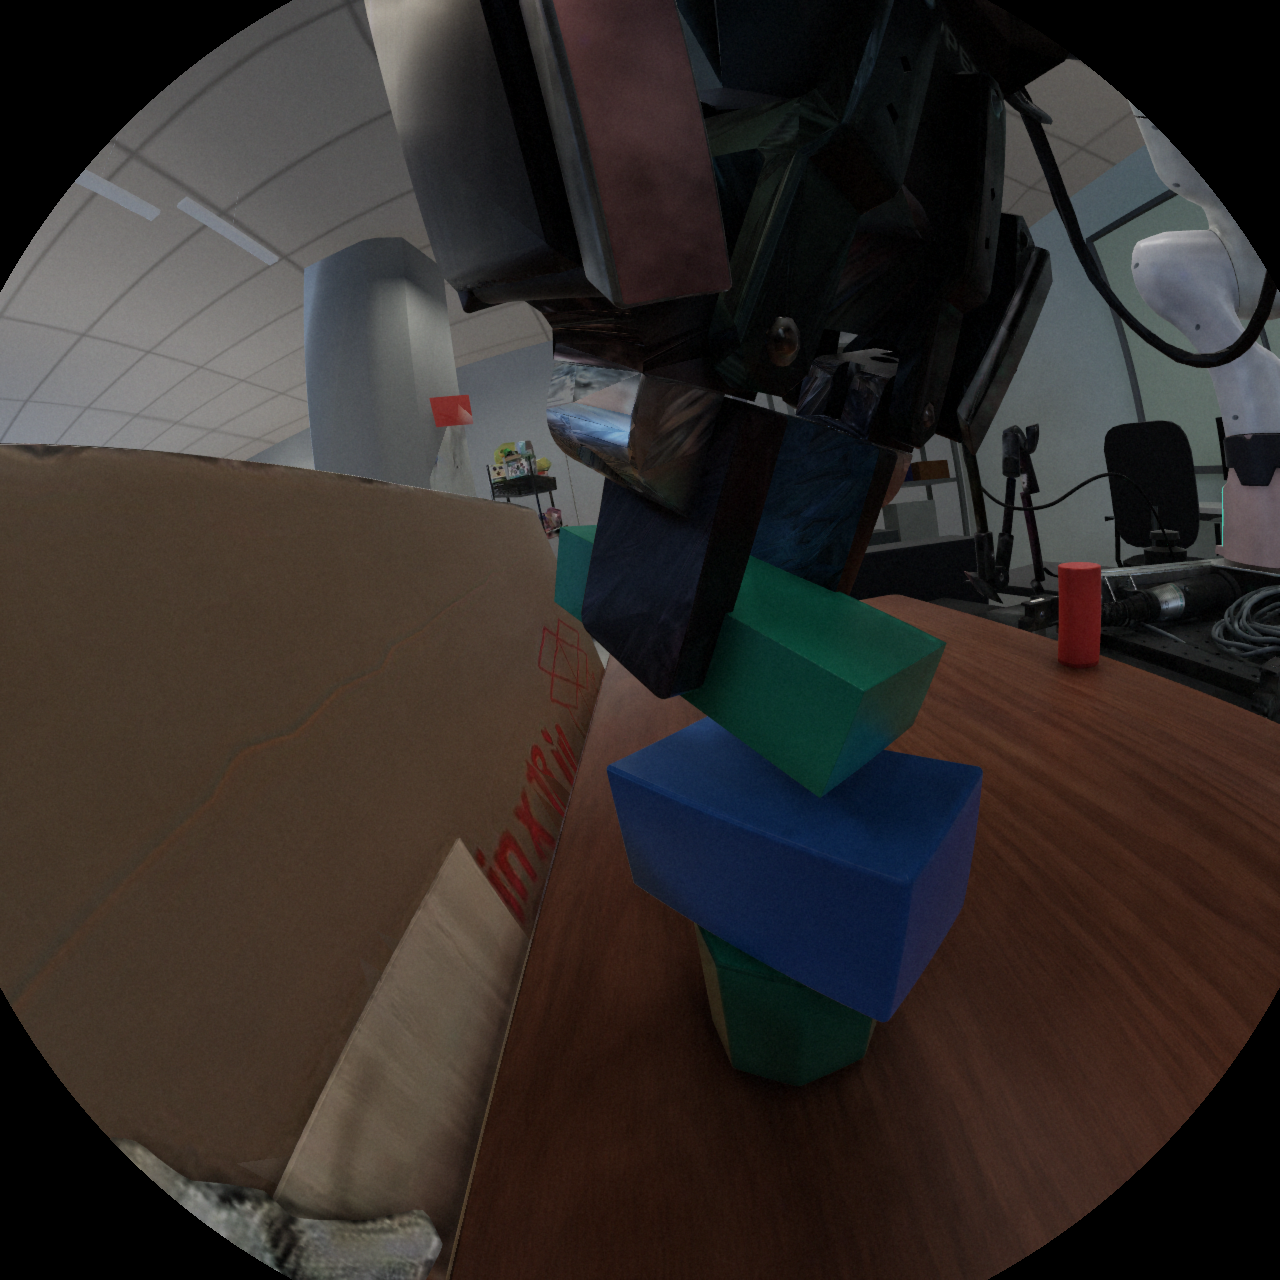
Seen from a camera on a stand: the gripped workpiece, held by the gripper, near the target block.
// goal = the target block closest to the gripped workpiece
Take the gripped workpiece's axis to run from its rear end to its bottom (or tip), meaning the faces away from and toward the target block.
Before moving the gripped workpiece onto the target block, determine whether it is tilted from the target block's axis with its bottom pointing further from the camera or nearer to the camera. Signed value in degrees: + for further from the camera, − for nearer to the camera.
11
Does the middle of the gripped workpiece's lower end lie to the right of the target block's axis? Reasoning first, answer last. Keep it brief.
Bottom at (719, 658), target block at (779, 771)
Gap along the axis ≈ 17.9 mm
Pushed straight on, it lands at (733, 756)
Its miss has a component of 44.3 px to the left
Scale that way ≈ 5.94 px/mm
Offset = 44.3 / 5.94 = 7.5 mm
So: no
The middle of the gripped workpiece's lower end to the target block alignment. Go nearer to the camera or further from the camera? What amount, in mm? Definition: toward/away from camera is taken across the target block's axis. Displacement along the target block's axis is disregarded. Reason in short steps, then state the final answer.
Bottom at (719, 658), target block at (779, 771)
Gap along the axis ≈ 17.9 mm
Pushed straight on, it lands at (733, 756)
Its miss has a component of 20.6 px further from the camera
Scale that way ≈ 2.73 px/mm
Offset = 20.6 / 2.73 = 7.5 mm
So: 7.5 mm nearer
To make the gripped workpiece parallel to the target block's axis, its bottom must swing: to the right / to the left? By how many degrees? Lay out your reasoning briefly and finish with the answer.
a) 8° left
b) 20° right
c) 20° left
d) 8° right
Bottom at (719, 658)
10 mm back along its center line: (732, 602)
If it were straight, that would be at (710, 598)
The difference has a component of 21.7 px to the right
At about 6.31 px/mm, that's 21.7 / 6.31 = 3.4 mm
Its rear end leans asin(3.4 / 10) = 20° that way, so its bottom points to the left
So: b
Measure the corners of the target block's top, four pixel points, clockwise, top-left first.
(601, 764), (711, 710), (987, 764), (910, 885)
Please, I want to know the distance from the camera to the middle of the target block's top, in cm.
8.2 cm
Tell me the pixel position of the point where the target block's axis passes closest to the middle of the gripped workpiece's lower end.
(768, 665)
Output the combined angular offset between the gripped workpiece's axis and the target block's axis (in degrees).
23
